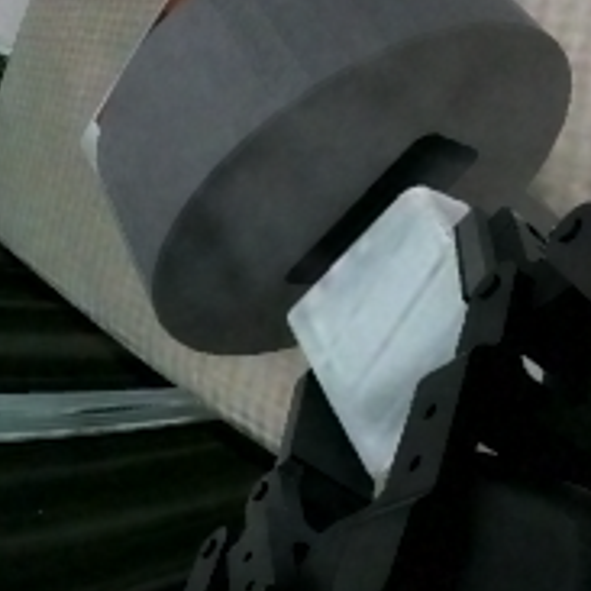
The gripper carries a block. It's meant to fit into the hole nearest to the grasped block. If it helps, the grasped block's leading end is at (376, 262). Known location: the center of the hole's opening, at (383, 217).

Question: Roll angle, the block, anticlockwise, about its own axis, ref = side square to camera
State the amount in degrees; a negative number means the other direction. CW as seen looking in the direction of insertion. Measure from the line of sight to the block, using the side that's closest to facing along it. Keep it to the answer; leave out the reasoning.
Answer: 26

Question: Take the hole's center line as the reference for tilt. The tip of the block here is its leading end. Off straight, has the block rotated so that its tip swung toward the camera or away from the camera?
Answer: Away from the camera

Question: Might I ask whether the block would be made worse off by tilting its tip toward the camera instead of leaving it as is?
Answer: No

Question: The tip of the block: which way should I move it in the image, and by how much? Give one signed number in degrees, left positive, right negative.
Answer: 2°

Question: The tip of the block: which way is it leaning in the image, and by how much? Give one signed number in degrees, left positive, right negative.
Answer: -2°
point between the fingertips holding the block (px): (413, 327)
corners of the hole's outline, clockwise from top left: (425, 129), (485, 152), (350, 286), (277, 283)
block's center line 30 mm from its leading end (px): (433, 352)
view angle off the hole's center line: 65°
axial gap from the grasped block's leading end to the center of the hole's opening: 9 mm
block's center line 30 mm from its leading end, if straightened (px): (441, 354)
